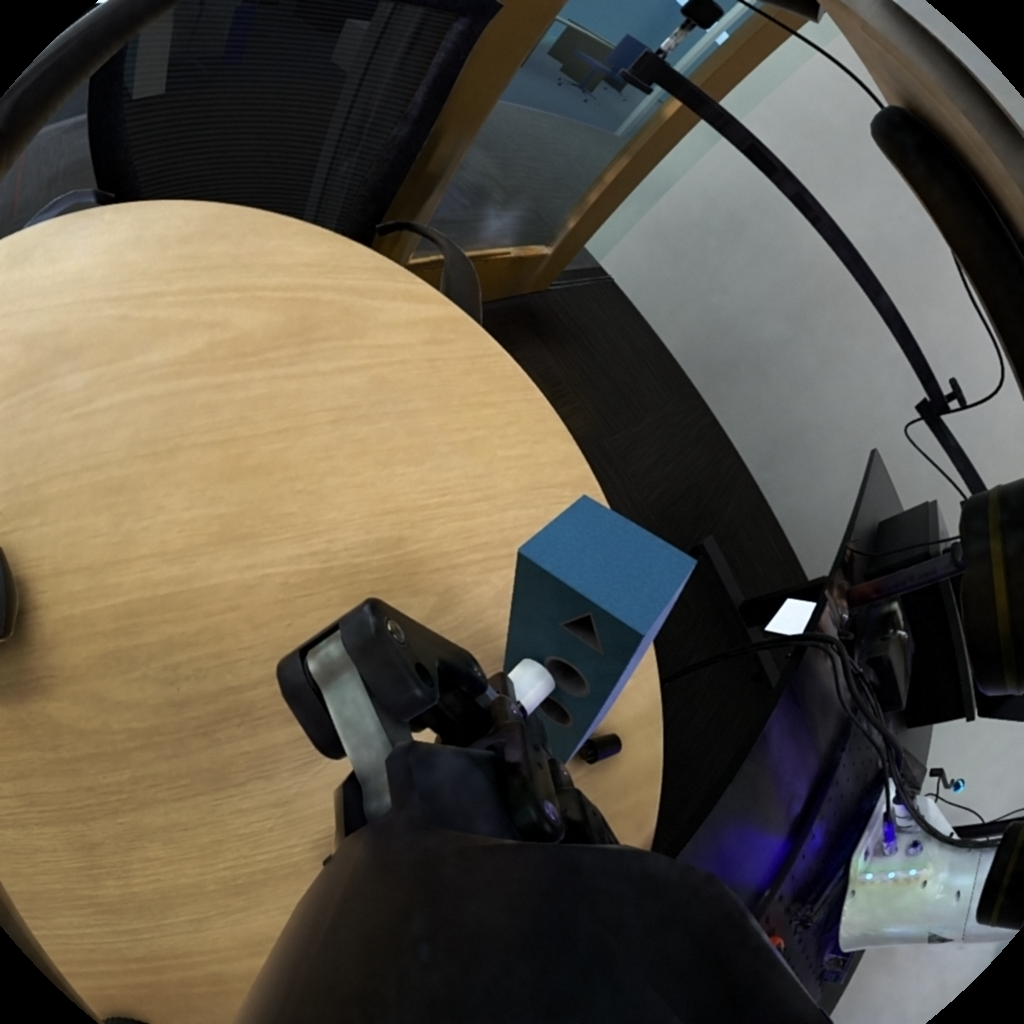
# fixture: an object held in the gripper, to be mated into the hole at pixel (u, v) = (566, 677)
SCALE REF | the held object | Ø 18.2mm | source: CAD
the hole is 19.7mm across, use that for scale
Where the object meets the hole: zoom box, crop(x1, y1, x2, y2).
crop(460, 600, 610, 750)
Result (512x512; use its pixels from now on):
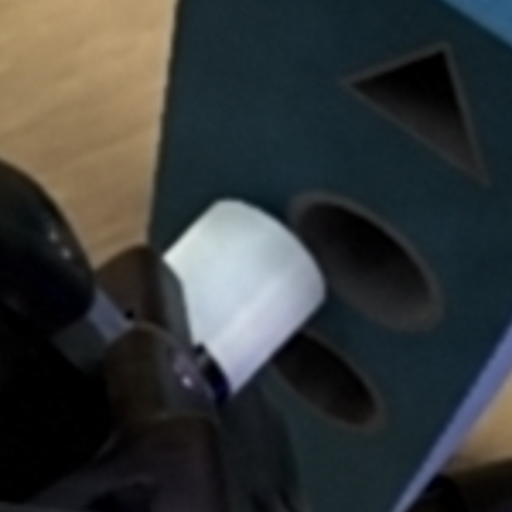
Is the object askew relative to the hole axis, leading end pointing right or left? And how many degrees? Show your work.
Leading end at (269, 252)
10 mm back along its center line: (217, 305)
If it were straight, that would be at (217, 305)
The difference has a component of 0.0 px right
At about 8.13 px/mm, that's 0.0 / 8.13 = 0.0 mm
Its rear end leans asin(0.0 / 10) = 0° that way
Answer: 0°
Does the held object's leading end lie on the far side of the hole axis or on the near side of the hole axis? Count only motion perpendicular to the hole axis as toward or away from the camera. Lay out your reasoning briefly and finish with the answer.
Leading end at (269, 252), hole at (363, 263)
Gap along the axis ≈ 1.5 mm
Pushed straight in, it lands at (276, 244)
Its miss has a component of 43.1 px to the far side
Scale that way ≈ 3.6 px/mm
Offset = 43.1 / 3.6 = 12.0 mm
Answer: Far side
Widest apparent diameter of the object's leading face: 144 px
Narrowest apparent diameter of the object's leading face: 58 px
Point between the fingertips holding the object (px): (147, 374)
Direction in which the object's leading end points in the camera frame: [0.66, -0.49, 0.58]
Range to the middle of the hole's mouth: 18.7 cm
